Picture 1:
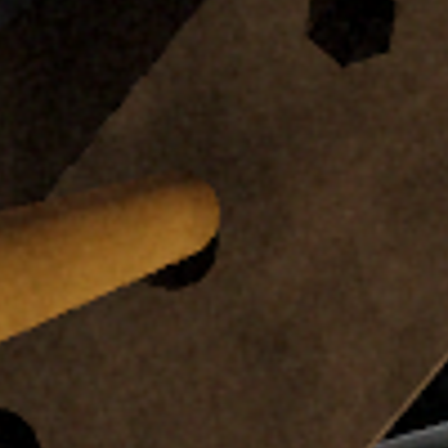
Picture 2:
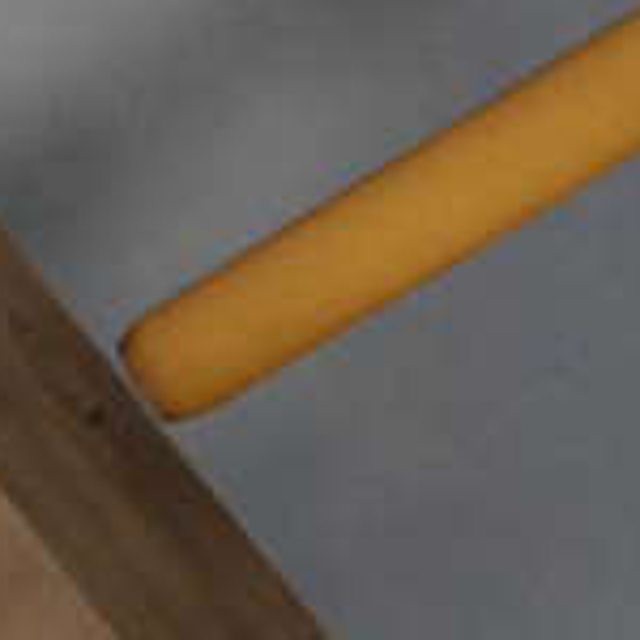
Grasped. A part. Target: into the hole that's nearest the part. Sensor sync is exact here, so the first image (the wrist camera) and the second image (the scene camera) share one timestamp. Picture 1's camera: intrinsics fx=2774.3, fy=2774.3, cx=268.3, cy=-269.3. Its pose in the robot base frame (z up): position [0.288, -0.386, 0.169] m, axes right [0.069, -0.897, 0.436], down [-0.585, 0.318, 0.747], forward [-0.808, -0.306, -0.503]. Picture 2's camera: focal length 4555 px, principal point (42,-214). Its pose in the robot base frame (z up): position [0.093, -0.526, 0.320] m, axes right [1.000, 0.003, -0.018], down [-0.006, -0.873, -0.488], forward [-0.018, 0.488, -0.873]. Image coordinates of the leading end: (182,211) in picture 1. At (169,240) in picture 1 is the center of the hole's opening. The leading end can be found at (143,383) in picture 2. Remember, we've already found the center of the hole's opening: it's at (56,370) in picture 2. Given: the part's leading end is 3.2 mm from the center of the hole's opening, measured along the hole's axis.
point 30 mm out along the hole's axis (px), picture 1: (76,350)
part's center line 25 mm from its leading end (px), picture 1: (113,235)
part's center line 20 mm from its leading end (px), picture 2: (454,193)
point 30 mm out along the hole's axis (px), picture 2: (469,19)
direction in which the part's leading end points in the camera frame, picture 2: [-0.84, 0.53, 0.12]
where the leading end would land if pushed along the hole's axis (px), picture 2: (100,419)
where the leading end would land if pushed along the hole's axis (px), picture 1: (190,201)

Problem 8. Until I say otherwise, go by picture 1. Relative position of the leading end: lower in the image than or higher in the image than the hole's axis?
higher

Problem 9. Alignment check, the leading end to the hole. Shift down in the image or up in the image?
down

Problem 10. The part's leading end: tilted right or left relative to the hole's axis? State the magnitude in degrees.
1° left

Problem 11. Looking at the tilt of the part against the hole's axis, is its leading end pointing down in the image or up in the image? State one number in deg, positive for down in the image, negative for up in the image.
+10
